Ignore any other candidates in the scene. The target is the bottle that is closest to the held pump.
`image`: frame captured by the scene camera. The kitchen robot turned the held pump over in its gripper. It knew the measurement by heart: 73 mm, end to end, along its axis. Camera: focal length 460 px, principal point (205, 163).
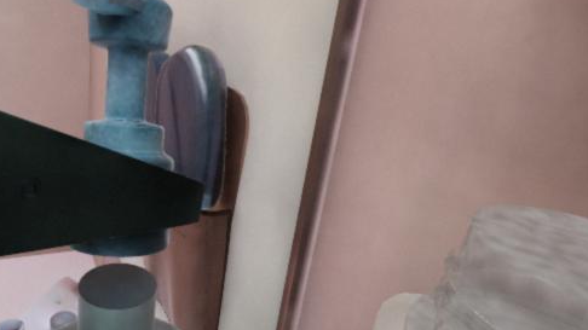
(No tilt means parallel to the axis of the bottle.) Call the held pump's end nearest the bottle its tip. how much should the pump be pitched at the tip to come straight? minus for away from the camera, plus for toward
-16.6°

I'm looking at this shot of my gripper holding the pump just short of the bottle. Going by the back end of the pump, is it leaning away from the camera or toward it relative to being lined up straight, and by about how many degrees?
Away from the camera, 16.6°

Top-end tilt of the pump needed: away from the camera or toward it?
The top end needs tilting 16.6° toward the camera.
